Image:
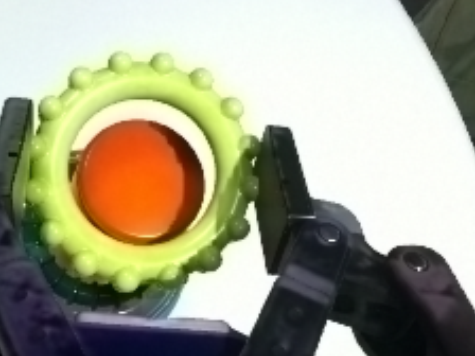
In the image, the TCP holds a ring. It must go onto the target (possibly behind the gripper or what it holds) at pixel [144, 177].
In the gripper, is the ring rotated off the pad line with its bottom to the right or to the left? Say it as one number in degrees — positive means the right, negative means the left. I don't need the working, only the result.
0

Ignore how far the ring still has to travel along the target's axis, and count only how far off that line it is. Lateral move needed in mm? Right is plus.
3.1 mm

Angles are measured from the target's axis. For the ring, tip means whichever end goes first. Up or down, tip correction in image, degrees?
Down 9°

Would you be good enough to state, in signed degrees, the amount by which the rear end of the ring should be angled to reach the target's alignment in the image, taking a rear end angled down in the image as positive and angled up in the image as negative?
-9°

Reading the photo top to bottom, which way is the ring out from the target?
Toward the bottom

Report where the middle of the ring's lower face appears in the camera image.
[140, 175]

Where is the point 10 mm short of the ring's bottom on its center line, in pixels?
[144, 170]

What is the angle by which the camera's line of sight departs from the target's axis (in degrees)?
21

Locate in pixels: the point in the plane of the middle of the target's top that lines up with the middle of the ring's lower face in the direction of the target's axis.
[134, 182]

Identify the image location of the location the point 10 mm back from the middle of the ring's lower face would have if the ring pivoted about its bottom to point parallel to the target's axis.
[148, 164]

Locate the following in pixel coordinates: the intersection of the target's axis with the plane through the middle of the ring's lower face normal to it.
[150, 170]

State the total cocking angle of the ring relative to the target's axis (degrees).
11
